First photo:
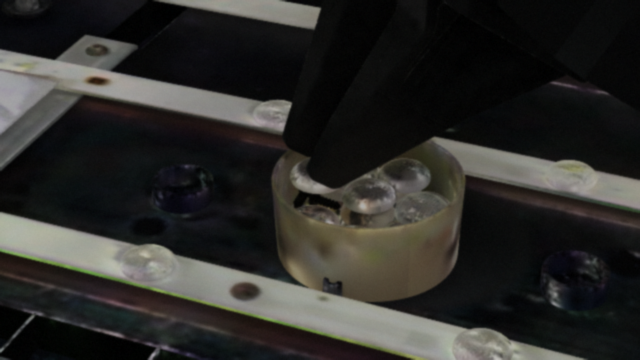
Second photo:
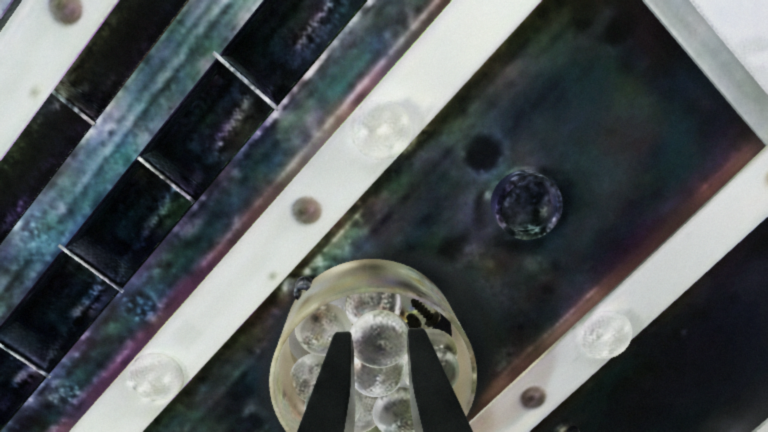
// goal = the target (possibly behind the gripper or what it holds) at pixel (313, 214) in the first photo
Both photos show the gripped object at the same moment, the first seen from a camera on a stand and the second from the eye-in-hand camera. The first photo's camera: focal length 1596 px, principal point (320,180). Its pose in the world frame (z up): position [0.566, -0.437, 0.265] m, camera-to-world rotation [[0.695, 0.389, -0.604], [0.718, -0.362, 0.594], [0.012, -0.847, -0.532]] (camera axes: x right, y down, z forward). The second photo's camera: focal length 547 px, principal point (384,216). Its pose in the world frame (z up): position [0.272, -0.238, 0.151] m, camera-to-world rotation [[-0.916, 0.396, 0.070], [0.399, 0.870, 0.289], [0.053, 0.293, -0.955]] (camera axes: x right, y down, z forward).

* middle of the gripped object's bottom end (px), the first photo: (318,179)
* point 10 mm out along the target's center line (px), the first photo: (313,184)
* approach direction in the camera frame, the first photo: [-0.01, 0.85, 0.53]
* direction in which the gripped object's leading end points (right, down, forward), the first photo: [0.00, 0.84, 0.54]
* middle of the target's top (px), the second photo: (373,311)
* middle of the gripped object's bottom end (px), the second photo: (379,337)
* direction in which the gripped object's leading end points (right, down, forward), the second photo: [-0.04, -0.28, 0.96]
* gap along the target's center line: 10.6 mm
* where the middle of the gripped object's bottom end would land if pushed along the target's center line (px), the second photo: (378,317)
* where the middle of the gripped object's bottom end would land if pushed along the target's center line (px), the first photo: (317,210)
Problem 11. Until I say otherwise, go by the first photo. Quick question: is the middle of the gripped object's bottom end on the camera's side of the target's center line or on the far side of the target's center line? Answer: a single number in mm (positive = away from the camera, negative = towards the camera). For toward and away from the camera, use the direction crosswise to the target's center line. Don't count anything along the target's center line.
1.8
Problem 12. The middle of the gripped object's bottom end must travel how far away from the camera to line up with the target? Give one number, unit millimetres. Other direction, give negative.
-1.8
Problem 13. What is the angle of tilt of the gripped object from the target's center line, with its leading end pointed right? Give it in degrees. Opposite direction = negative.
0.4
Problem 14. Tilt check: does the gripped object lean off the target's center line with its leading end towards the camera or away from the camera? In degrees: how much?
away, 0.7°
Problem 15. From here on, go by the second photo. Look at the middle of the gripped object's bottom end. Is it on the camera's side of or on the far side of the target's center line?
far side
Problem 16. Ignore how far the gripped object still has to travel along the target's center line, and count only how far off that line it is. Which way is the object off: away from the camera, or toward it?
away
